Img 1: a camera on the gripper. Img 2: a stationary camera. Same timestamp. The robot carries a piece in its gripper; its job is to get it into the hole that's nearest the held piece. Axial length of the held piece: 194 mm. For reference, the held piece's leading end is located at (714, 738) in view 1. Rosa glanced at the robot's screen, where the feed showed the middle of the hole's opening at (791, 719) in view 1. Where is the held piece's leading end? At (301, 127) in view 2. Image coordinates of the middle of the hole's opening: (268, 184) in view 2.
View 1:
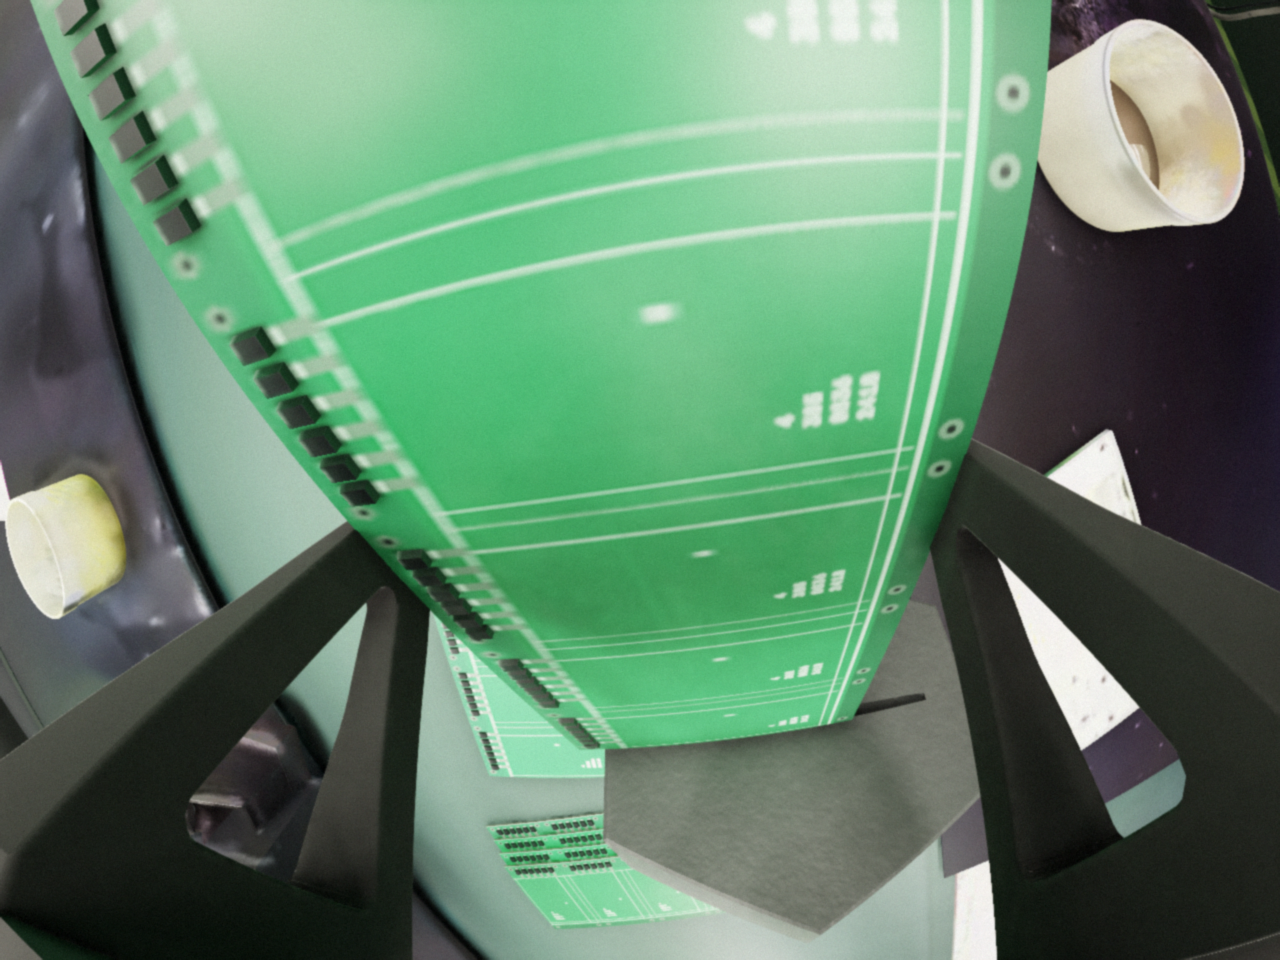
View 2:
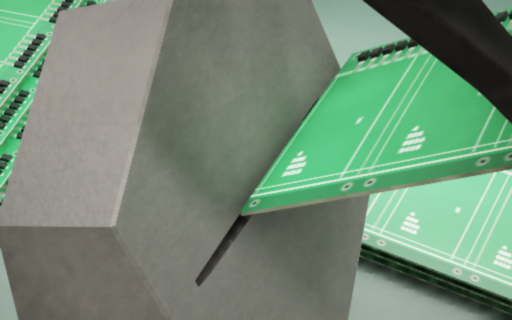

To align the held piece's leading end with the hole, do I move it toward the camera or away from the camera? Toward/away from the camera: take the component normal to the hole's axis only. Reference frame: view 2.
toward
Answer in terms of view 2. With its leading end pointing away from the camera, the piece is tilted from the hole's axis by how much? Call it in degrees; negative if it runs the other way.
+5
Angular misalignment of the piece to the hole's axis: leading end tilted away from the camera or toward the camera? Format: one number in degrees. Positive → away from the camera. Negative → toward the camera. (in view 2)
+5
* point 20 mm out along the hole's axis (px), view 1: (794, 688)
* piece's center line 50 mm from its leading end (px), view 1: (699, 681)
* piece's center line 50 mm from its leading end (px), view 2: (445, 92)
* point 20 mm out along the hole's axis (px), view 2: (327, 182)
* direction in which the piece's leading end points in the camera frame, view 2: [-0.74, 0.16, 0.66]
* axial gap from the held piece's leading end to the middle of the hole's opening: 1.2 mm
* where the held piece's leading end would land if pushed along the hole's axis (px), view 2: (298, 127)
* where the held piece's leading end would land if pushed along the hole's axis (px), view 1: (714, 739)
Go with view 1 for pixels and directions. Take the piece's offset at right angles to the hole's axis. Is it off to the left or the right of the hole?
left
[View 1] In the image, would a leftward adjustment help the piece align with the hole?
No
